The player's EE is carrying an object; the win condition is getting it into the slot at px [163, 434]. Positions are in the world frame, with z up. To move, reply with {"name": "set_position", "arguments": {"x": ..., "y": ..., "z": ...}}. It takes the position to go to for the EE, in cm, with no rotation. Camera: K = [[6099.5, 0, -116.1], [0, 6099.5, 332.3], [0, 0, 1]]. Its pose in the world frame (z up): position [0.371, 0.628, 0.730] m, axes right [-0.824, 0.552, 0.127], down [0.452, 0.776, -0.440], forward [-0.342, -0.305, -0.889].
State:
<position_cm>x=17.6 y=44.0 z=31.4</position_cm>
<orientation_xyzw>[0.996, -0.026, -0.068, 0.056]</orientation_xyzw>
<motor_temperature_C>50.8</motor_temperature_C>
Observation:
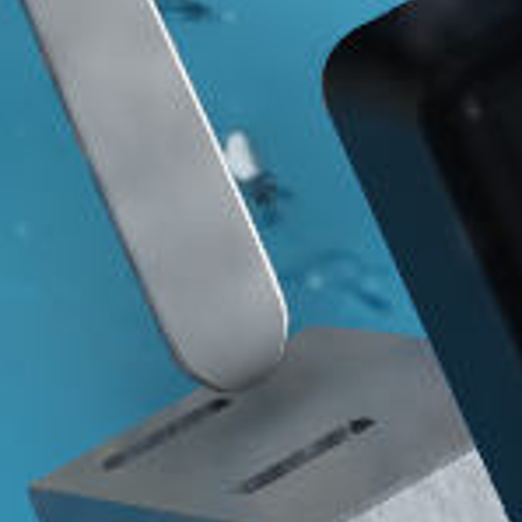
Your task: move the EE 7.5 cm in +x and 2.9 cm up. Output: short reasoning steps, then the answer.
Now at x=17.6 y=44.0 z=31.4
Move by x=7.5 y=0.0 z=2.9
x: 17.6 + 7.5 = 25.1
y: 44.0 + 0.0 = 44.0
z: 31.4 + 2.9 = 34.3
=> {"name": "set_position", "arguments": {"x": 25.1, "y": 44.0, "z": 34.3}}
